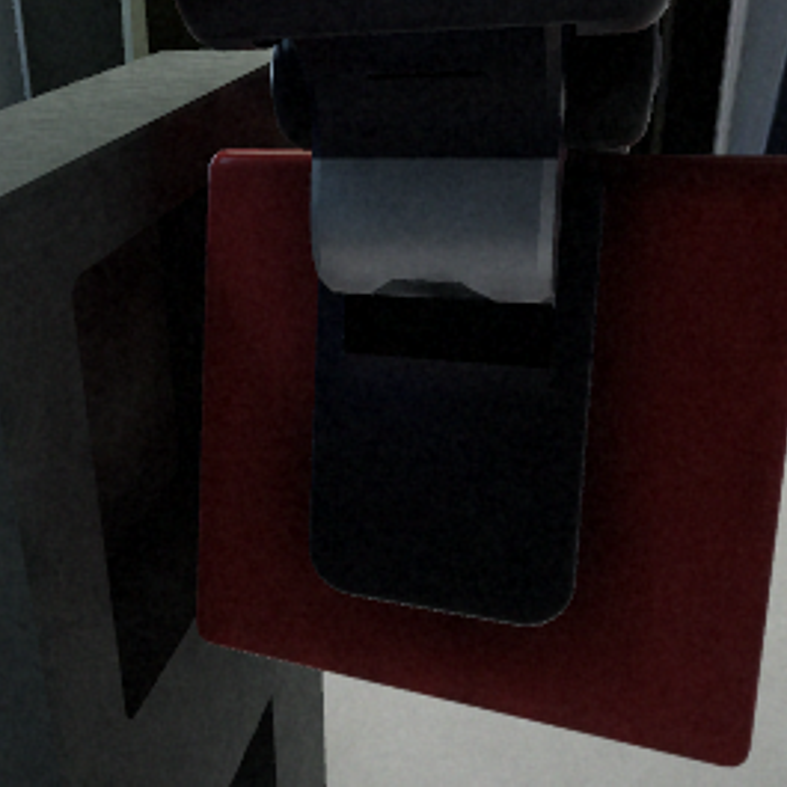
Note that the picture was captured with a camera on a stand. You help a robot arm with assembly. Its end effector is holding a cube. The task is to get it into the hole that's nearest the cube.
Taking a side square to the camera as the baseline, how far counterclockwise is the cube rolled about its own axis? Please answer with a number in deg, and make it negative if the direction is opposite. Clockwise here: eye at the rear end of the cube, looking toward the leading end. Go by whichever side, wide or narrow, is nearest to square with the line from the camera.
12
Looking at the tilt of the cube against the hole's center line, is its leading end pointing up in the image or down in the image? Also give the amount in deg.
0 degrees
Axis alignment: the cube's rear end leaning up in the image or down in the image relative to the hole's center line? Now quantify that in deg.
0 degrees
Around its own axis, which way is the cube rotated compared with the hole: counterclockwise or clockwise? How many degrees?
Clockwise, 15 degrees
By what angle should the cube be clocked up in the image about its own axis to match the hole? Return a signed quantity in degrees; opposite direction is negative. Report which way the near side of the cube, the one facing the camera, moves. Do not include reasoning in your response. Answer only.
-15
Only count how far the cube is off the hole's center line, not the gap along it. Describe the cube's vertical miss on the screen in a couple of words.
Too far up
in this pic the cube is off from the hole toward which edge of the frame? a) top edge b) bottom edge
a
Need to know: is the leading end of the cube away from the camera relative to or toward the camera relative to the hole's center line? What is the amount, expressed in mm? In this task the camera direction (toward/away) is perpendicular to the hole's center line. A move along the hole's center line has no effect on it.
Away, 6 mm
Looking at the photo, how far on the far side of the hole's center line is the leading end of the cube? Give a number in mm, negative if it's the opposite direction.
6
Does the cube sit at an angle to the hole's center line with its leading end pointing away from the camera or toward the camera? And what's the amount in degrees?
0 degrees
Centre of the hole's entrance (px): (200, 408)
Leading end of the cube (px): (276, 363)
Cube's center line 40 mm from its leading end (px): (645, 403)
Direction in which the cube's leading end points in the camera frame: [-0.90, -0.08, 0.42]
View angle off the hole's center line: 68 degrees
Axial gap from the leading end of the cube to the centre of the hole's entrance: 7 mm
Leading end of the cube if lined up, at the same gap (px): (255, 416)
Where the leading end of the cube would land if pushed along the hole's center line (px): (224, 357)
